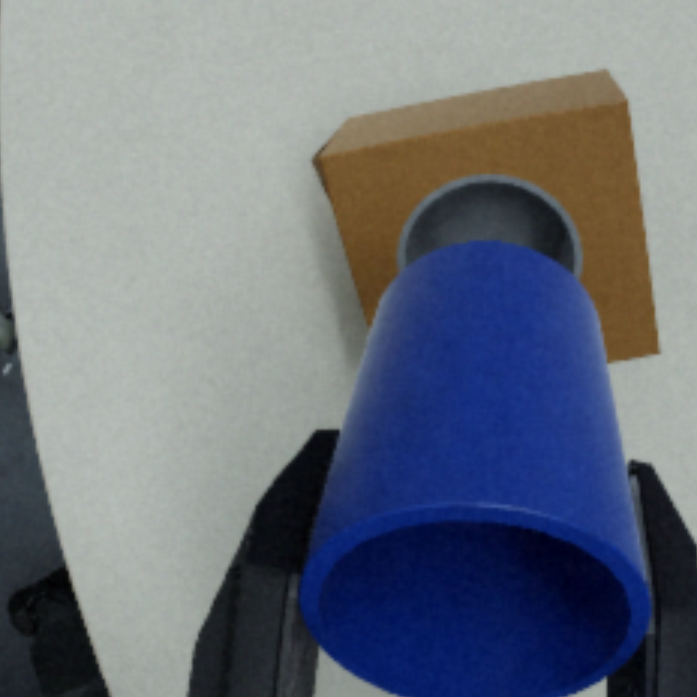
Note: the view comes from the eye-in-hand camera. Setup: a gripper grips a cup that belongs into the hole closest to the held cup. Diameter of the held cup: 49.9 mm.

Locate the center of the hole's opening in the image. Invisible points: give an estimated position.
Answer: [489, 262]
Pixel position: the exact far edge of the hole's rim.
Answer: [487, 336]
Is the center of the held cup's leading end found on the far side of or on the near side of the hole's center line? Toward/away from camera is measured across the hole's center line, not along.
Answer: Near side
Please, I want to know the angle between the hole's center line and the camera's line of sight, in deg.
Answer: 24.8 degrees
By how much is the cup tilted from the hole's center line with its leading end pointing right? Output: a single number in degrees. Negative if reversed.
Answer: 0.9
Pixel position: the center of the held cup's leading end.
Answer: [486, 344]
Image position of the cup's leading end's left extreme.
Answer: [373, 339]
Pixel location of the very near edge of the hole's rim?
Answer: [492, 181]
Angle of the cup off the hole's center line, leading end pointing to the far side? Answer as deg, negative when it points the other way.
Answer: -2.0
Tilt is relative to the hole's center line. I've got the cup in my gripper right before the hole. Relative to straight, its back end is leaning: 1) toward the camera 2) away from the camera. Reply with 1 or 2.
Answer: 2
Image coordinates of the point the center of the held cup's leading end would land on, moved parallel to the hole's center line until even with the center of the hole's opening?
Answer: [490, 217]
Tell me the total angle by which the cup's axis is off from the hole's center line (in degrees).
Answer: 2.2 degrees
